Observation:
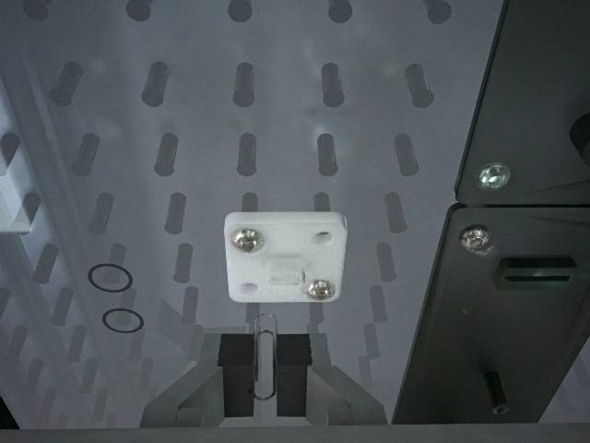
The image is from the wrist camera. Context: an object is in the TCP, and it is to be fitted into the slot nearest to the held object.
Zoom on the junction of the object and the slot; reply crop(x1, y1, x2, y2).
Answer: crop(170, 250, 360, 440)
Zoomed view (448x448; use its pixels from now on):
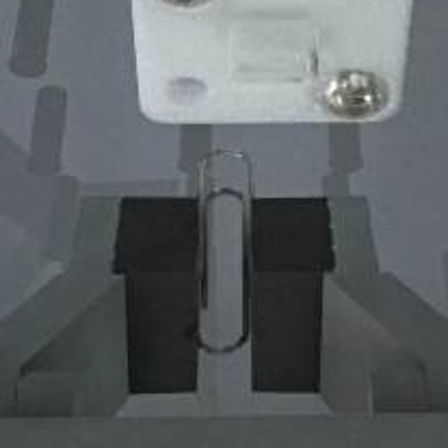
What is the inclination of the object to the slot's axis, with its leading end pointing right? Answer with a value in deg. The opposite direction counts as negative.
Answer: 0
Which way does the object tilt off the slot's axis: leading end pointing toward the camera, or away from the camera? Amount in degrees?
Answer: 9 degrees away
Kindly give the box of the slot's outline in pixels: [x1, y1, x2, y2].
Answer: [239, 62, 308, 73]
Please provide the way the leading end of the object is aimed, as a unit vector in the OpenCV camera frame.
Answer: [-0.04, -0.56, 0.82]
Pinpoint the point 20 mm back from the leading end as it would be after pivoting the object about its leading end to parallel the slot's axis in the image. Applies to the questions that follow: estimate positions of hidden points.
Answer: (225, 276)
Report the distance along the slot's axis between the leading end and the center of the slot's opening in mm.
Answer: 12.7 mm
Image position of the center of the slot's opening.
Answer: (274, 68)
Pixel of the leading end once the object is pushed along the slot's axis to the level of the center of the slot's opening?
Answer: (226, 77)
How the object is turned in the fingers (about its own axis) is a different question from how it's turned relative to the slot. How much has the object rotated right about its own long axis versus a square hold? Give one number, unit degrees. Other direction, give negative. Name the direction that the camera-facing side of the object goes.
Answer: -1
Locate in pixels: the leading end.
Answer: (226, 149)
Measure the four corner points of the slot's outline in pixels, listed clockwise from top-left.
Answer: (239, 63), (308, 62), (308, 73), (239, 73)
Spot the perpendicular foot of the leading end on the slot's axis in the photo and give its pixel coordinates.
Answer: (275, 139)
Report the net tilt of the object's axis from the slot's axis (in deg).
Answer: 9
